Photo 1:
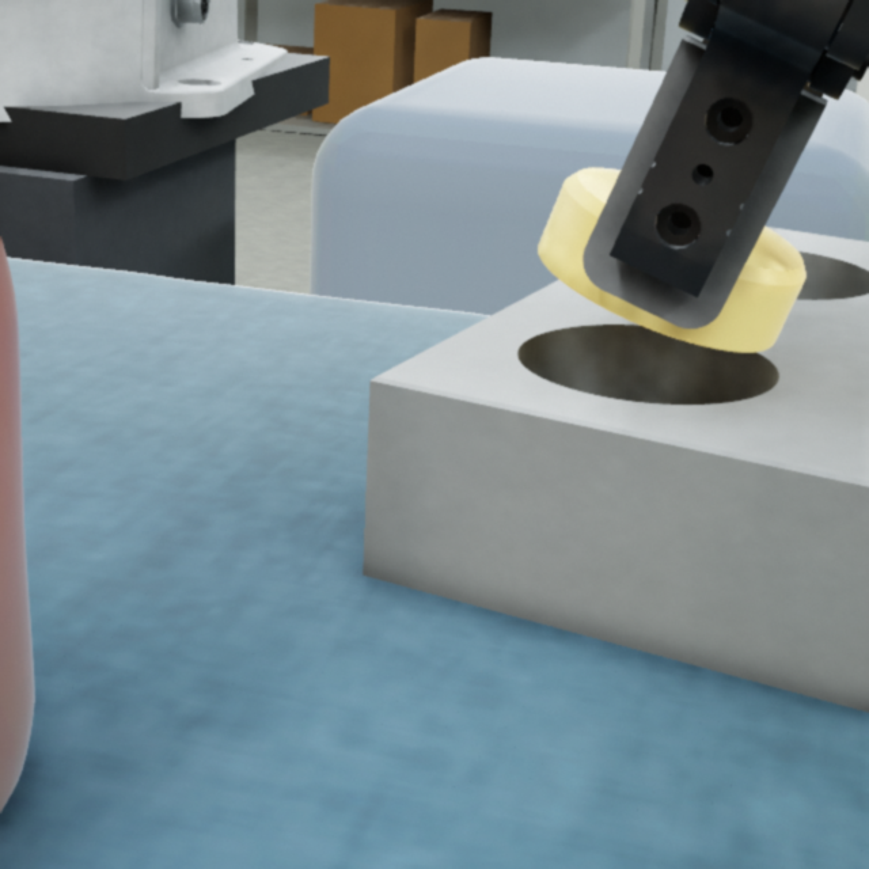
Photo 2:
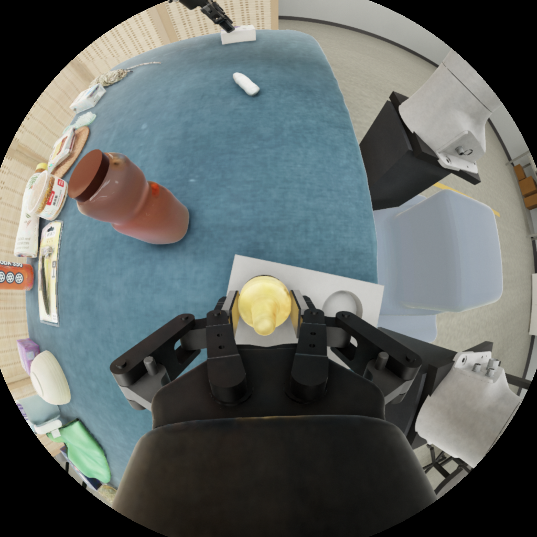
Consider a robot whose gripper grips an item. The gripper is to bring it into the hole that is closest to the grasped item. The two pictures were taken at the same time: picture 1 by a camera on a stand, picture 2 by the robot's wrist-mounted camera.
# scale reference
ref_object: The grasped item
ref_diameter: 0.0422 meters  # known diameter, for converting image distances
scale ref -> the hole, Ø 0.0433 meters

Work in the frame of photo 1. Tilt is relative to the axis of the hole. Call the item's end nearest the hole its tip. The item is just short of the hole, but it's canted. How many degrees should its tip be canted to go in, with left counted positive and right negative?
-15°
